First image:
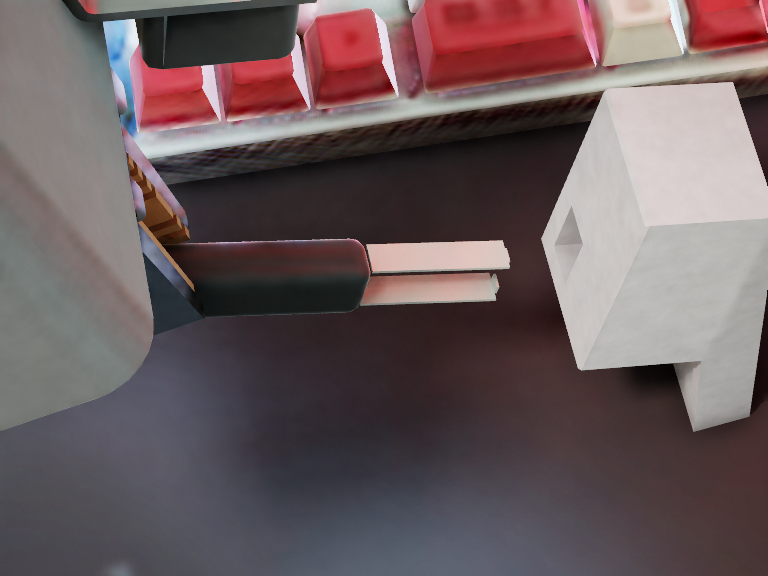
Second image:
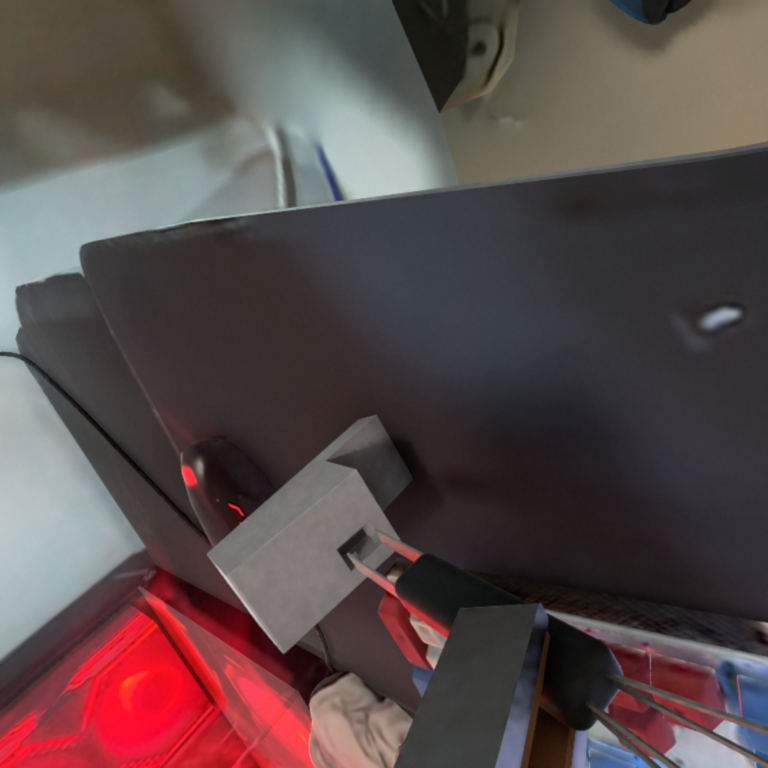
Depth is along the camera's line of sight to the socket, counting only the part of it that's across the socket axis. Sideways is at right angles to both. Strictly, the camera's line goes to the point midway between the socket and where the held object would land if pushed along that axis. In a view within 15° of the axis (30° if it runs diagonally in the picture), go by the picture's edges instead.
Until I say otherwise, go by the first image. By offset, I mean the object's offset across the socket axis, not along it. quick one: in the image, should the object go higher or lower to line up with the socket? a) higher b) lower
a
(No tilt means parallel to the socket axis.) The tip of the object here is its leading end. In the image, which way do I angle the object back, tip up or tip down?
Tip up
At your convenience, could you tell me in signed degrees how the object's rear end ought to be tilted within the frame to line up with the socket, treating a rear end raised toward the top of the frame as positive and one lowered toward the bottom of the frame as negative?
-2.0°
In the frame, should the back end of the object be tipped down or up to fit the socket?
down
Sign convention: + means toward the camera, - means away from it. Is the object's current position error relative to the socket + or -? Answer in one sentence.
The error is +.
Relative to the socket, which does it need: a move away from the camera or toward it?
away
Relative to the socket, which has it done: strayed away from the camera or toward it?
toward
